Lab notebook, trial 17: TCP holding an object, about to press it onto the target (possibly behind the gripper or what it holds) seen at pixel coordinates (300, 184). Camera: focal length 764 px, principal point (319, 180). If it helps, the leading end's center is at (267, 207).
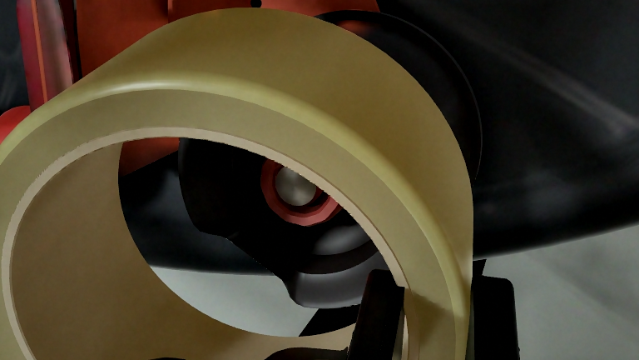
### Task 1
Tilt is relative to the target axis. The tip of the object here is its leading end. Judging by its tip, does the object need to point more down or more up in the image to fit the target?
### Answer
down
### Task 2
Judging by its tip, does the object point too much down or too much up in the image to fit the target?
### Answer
up
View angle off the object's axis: 31°
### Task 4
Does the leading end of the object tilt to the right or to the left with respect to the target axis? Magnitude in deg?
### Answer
Left, 7°
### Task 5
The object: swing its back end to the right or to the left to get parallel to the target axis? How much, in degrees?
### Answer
Left, 7°
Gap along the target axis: 12.5 mm
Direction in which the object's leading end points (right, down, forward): [0.19, -0.43, 0.88]
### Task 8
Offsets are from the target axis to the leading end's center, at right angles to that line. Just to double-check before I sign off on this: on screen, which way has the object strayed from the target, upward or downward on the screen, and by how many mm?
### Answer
Downward, 2.6 mm
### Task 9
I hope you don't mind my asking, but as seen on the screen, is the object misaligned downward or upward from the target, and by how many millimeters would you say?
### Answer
Downward, 2.6 mm
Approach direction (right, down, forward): [0.31, -0.26, 0.91]
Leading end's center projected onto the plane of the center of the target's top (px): (285, 193)
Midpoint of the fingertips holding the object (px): (435, 323)
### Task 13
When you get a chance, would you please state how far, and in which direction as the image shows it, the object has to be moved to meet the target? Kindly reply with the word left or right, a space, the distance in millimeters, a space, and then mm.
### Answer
right 4.2 mm
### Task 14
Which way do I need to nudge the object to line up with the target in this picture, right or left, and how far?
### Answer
Right, 4.2 mm
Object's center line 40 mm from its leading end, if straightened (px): (191, 268)
